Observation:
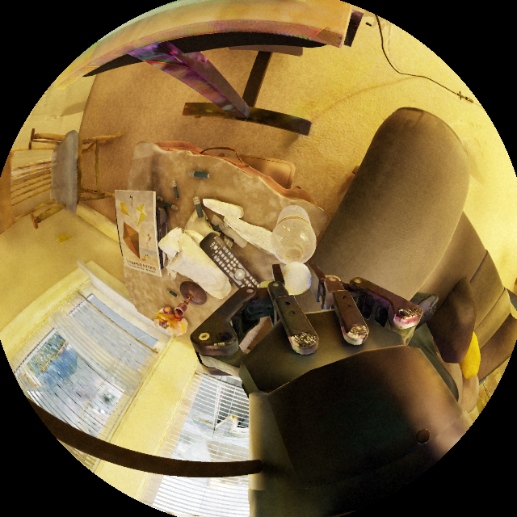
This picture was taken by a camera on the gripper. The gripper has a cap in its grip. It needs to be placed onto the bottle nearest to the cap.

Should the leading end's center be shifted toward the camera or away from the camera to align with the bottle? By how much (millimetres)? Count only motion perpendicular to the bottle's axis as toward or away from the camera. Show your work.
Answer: Leading end at (294, 276), bottle at (293, 256)
Gap along the axis ≈ 54.0 mm
Pushed straight on, it lands at (294, 252)
Its miss has a component of 3.9 px toward the camera
Scale that way ≈ 0.77 px/mm
Offset = 3.9 / 0.77 = 5.1 mm
Answer: Away, 5.1 mm
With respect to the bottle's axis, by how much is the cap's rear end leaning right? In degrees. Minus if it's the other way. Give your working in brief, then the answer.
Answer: Leading end at (294, 276)
10 mm back along its center line: (296, 281)
If it were straight, that would be at (294, 282)
The difference has a component of 2.2 px right
At about 1.13 px/mm, that's 2.2 / 1.13 = 1.9 mm
Its rear end leans asin(1.9 / 10) = 11° that way, so its leading end points left
Answer: 11
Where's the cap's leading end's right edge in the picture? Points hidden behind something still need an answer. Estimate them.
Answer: (309, 275)
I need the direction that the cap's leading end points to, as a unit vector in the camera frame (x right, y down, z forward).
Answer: [-0.01, -0.35, 0.94]
